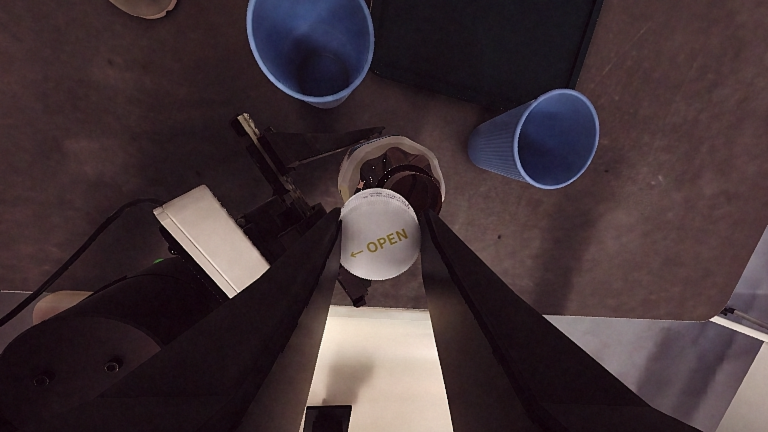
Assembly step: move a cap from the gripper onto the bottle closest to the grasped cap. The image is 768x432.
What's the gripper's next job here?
Tilt the cap's rear end 8 deg to the right and 7 deg toward the top of the picture, pivoting on its leading end. Shift the cap 16 mm to the right and 7 mm toward the top of the picture. Then slide it straight on.
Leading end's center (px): (377, 225)
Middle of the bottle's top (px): (414, 203)
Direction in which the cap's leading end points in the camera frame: [-0.03, -0.36, 0.93]
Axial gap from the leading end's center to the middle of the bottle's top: 6 mm
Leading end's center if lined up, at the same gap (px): (418, 206)
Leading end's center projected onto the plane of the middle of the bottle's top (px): (375, 221)
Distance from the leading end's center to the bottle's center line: 18 mm
